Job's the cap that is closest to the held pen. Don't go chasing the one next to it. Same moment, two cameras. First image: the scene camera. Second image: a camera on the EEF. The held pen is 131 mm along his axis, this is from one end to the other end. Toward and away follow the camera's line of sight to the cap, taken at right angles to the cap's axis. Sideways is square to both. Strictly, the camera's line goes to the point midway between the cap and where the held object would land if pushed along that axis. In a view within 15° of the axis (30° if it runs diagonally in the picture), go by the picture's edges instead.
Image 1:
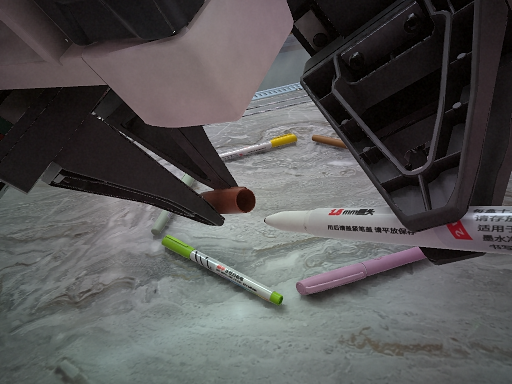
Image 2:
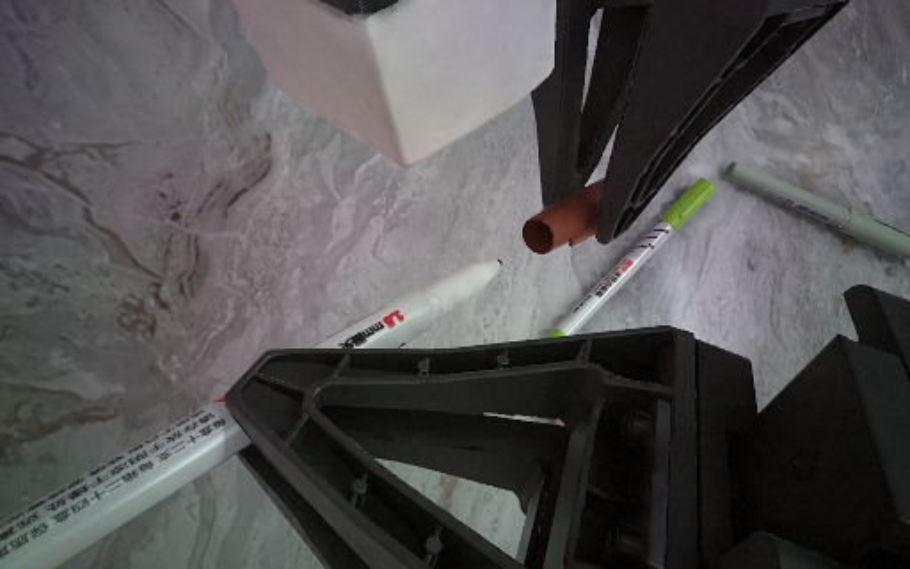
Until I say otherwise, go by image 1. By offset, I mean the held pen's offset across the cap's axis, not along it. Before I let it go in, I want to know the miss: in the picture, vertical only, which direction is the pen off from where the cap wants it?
Down
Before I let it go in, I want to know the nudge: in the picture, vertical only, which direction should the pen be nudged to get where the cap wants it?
Up
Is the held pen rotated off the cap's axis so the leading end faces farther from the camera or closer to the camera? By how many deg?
1° closer
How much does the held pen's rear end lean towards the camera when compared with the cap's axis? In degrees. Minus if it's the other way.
-1
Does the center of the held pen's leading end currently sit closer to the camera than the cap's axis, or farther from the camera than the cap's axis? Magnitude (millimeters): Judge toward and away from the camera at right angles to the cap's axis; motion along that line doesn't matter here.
4.8 mm farther
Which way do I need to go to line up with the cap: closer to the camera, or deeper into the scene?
Closer to the camera.
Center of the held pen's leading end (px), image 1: (264,220)
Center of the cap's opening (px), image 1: (245,200)
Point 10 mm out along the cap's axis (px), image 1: (258,200)
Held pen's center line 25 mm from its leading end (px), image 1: (305,221)
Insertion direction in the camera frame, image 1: [-0.56, 0.05, 0.82]
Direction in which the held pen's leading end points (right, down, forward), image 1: [-0.57, 0.05, 0.82]
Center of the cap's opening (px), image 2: (537,236)
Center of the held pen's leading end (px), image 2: (500,261)
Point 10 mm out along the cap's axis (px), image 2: (516,248)
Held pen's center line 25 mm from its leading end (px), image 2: (439,298)
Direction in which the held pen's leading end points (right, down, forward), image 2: [0.66, -0.39, 0.64]
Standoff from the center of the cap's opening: 7.4 mm
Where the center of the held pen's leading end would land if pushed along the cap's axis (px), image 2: (516,252)
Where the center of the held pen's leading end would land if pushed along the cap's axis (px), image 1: (255,220)
